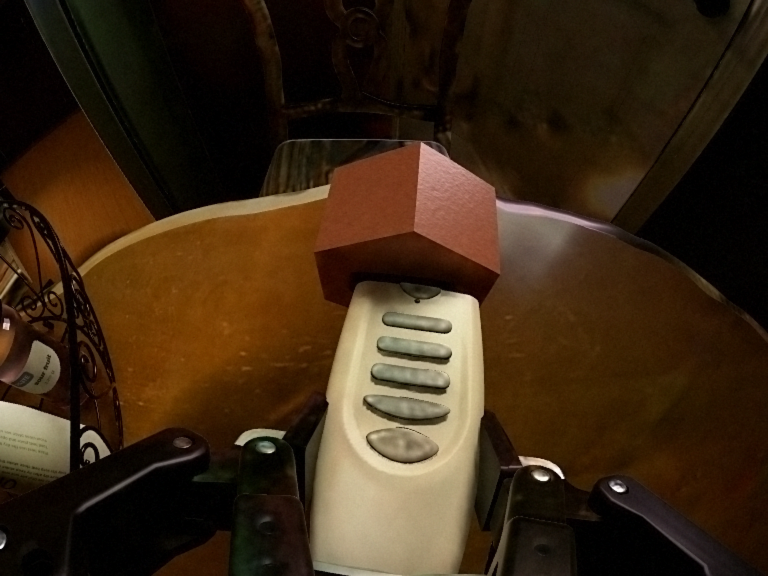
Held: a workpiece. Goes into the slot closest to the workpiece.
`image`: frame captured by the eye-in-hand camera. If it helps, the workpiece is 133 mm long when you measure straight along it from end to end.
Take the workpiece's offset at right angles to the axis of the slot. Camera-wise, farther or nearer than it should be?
Nearer
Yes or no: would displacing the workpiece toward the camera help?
No
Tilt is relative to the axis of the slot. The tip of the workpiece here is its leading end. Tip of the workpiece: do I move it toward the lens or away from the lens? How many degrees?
Toward the lens, 15°
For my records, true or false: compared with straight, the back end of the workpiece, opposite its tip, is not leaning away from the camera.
True
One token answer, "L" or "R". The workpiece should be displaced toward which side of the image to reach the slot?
L
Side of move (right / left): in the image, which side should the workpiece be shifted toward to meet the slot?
Left
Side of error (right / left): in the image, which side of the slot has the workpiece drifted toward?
Right
